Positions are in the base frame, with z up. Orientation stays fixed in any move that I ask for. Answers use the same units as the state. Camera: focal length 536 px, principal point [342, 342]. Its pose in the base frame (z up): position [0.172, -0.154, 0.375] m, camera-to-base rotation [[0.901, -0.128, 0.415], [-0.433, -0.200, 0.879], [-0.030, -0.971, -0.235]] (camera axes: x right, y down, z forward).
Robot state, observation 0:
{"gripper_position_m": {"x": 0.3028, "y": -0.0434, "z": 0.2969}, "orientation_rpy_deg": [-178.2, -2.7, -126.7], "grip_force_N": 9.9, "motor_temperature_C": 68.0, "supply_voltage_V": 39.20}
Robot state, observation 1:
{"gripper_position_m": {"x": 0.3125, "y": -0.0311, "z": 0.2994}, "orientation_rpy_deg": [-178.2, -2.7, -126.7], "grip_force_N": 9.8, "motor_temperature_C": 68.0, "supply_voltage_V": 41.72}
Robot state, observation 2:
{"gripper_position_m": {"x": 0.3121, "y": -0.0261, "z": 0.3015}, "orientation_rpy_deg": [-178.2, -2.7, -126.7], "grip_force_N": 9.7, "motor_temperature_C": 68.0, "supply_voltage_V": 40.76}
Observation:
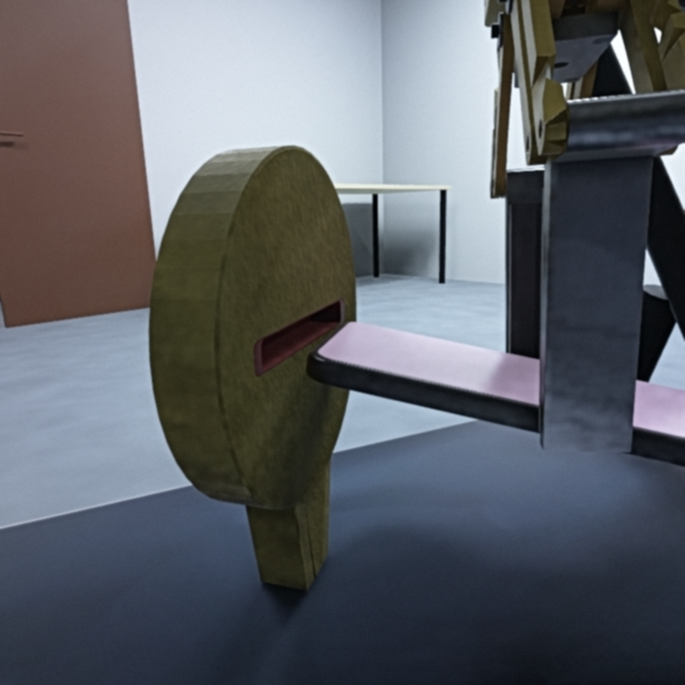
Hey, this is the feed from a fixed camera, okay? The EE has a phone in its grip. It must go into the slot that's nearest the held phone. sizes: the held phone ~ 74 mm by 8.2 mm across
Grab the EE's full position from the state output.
{"x": 0.3121, "y": -0.0261, "z": 0.3015}
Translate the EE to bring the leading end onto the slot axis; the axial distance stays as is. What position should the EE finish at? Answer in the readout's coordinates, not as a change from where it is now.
{"x": 0.3077, "y": -0.0307, "z": 0.3081}
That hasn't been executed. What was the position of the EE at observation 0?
{"x": 0.3028, "y": -0.0434, "z": 0.2969}
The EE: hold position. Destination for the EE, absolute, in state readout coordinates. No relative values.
{"x": 0.3121, "y": -0.0261, "z": 0.3015}
